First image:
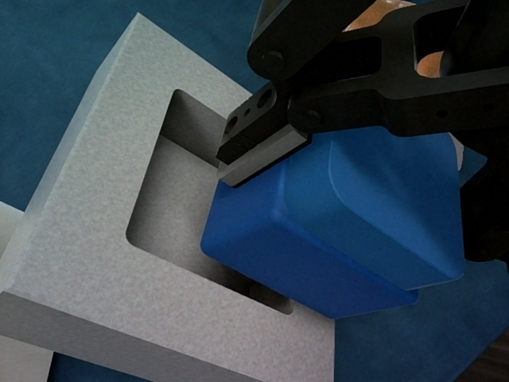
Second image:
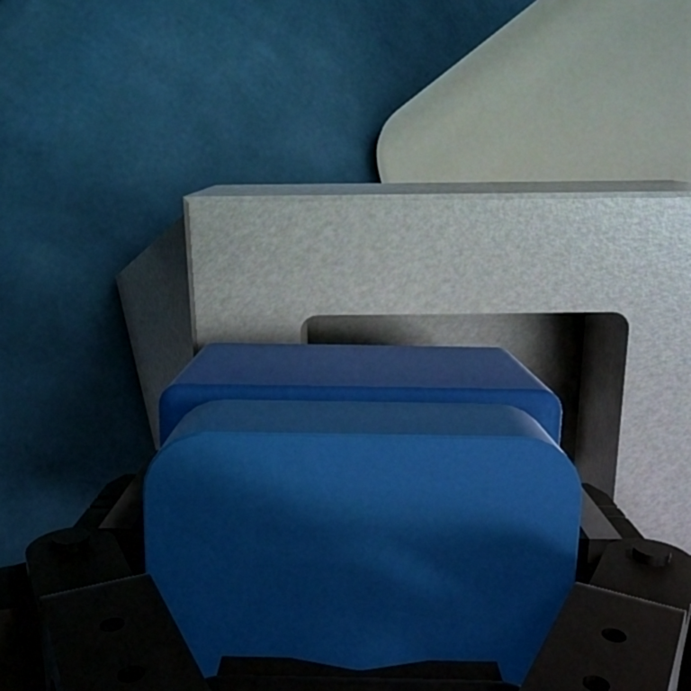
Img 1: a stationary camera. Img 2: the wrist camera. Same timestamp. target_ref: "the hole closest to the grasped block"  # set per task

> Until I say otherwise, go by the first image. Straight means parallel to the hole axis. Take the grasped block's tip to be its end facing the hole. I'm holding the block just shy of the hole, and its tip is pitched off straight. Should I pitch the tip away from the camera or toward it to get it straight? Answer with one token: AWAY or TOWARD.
TOWARD
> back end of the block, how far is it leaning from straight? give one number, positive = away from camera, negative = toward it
-3°
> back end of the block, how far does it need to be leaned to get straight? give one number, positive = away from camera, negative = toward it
+3°
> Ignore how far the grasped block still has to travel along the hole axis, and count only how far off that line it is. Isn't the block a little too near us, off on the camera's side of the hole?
No
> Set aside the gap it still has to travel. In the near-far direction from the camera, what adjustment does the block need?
Move it nearer the camera.
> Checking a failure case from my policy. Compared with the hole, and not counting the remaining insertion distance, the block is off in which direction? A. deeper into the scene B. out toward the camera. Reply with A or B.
A
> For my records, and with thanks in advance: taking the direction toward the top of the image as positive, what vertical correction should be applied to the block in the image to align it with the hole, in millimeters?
+15 mm
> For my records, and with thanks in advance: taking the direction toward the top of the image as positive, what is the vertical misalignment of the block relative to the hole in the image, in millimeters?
-15 mm
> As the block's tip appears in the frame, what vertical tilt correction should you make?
Tip tilted down
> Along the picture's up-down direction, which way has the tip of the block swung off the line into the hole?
Upward
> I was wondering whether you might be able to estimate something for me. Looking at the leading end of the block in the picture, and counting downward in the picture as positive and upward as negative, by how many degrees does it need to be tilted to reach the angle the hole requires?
+2°
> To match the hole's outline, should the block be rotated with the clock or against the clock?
against
